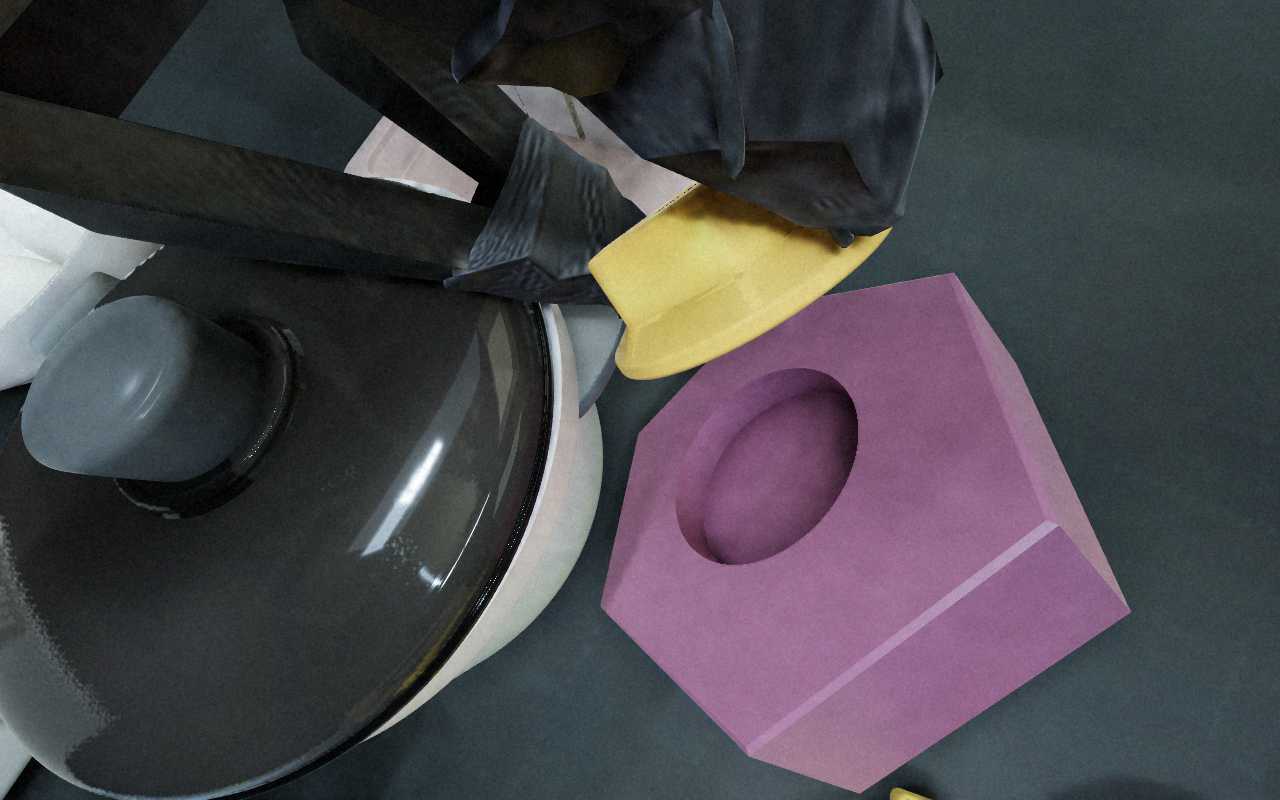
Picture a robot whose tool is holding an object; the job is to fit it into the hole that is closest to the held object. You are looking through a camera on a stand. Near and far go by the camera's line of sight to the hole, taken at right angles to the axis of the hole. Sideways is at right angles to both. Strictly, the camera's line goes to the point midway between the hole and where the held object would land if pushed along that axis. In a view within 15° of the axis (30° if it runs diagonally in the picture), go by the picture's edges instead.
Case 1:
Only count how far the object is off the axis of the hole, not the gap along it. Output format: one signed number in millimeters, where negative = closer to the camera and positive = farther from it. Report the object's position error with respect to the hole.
-11
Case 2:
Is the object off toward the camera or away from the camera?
toward the camera
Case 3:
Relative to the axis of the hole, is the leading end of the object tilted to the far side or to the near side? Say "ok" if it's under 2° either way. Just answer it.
near side
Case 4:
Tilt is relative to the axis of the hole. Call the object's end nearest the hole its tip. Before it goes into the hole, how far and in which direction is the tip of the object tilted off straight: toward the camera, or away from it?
10.1° toward the camera
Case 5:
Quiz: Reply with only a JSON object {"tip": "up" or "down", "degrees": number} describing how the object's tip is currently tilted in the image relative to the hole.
{"tip": "down", "degrees": 15.2}
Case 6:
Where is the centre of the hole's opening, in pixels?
[753, 458]
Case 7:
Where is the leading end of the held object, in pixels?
[744, 291]
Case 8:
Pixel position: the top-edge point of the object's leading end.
[870, 203]
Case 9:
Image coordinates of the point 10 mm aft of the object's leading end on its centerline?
[699, 215]
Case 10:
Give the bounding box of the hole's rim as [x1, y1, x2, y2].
[675, 368, 857, 564]
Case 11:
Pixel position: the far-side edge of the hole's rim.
[713, 412]
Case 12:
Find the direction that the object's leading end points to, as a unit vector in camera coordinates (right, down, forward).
[0.56, 0.77, 0.30]
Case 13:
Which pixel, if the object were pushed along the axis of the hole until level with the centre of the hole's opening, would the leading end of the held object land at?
[866, 413]
